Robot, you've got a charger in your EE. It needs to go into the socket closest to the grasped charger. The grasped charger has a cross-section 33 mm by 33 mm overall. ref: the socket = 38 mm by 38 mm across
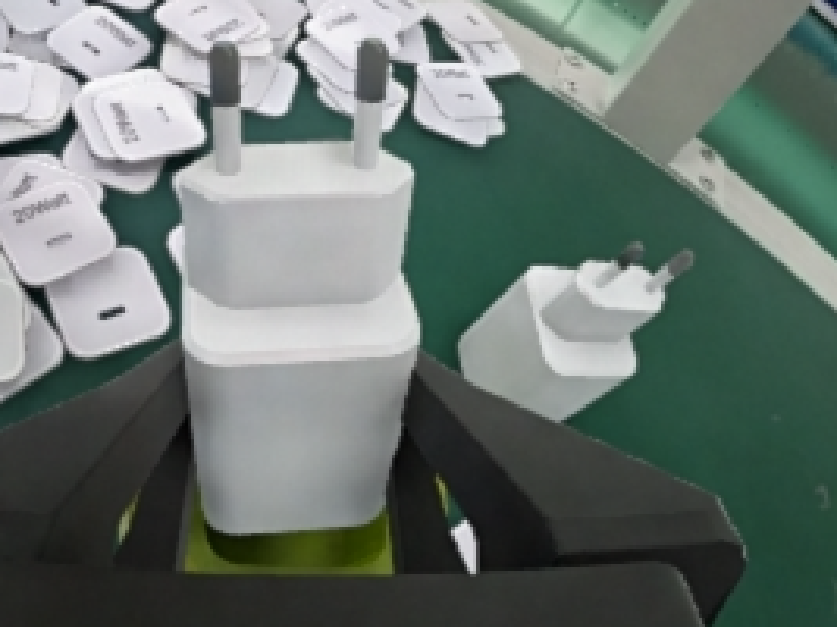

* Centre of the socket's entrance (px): (297, 476)
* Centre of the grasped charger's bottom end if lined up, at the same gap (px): (314, 459)
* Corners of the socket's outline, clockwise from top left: (209, 383), (378, 398), (387, 568), (203, 563)
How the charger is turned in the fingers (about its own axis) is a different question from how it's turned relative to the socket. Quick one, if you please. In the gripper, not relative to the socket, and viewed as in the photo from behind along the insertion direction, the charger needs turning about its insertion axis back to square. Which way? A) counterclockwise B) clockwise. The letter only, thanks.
B
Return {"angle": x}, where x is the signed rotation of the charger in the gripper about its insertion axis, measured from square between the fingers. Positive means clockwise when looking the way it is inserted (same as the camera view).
{"angle": -6}
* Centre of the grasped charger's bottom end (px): (288, 458)
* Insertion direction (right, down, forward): [-0.19, 0.41, 0.89]
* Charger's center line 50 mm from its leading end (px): (295, 242)
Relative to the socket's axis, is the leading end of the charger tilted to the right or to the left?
Right
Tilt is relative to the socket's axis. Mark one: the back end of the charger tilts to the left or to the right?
left
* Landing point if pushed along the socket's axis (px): (273, 475)
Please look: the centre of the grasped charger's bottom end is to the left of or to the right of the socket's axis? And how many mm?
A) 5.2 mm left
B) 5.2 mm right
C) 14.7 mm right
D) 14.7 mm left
A
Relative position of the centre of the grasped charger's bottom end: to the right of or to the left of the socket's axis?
Left
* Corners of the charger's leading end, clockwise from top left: (199, 398), (359, 388), (389, 525), (203, 538)
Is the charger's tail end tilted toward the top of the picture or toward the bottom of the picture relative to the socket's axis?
Up
